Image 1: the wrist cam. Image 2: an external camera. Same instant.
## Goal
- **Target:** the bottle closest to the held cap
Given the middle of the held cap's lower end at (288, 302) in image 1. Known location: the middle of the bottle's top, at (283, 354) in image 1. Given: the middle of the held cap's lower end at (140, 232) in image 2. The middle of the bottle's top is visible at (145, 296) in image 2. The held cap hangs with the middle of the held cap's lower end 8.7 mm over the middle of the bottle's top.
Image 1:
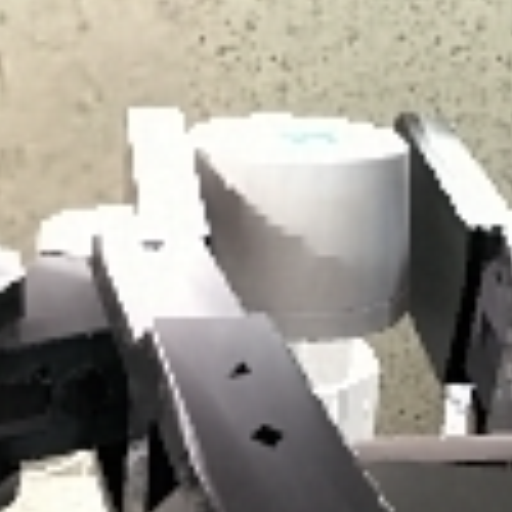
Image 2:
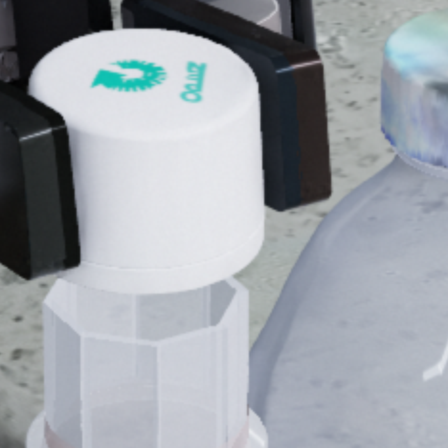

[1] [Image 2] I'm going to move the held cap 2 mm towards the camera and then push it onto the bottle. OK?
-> No. Tilt the held cap's upper end 2° away from the camera, pivoting on its bottom. Then make that move, and push it straight on.
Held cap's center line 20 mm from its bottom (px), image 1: (296, 158)
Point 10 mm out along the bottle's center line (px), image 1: (288, 288)
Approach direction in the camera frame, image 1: [-0.04, 0.99, 0.17]
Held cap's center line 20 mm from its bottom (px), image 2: (143, 100)
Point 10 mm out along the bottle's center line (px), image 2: (145, 229)
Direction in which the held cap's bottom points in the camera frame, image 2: [-0.05, 0.85, 0.53]
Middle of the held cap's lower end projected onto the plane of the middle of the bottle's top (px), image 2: (140, 289)
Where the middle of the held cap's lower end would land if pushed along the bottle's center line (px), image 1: (283, 360)
